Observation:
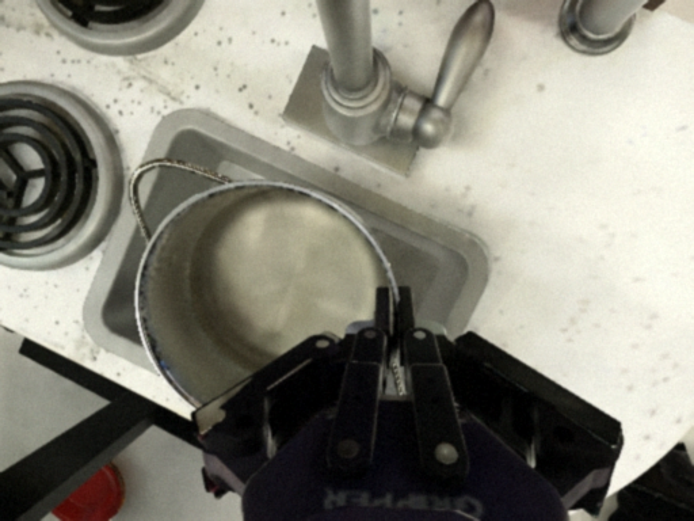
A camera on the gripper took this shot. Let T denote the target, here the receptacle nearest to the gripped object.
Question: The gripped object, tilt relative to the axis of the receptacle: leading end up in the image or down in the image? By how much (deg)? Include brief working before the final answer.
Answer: Leading end at (293, 282)
50 mm back along its center line: (271, 309)
If it were straight, that would be at (273, 294)
The difference has a component of 14.6 px down in the image
At about 1.98 px/mm, that's 14.6 / 1.98 = 7.4 mm
Its back end leans asin(7.4 / 50) = 9° that way, so its leading end points up in the image
=> Up, 9°
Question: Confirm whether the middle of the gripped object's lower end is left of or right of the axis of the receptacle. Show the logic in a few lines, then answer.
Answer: Leading end at (293, 282), receptacle at (278, 293)
Gap along the axis ≈ 33.2 mm
Pushed straight in, it lands at (303, 276)
Its miss has a component of 25.5 px right
Scale that way ≈ 1.41 px/mm
Offset = 25.5 / 1.41 = 18.1 mm
=> Right
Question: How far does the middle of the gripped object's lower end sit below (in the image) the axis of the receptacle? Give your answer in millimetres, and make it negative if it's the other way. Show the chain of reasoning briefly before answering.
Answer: Leading end at (293, 282), receptacle at (278, 293)
Gap along the axis ≈ 33.2 mm
Pushed straight in, it lands at (303, 276)
Its miss has a component of 17.5 px up in the image
Scale that way ≈ 1.42 px/mm
Offset = 17.5 / 1.42 = 12.3 mm
=> -12.3
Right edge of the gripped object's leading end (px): (378, 283)
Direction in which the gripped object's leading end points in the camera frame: [0.10, -0.22, 0.97]
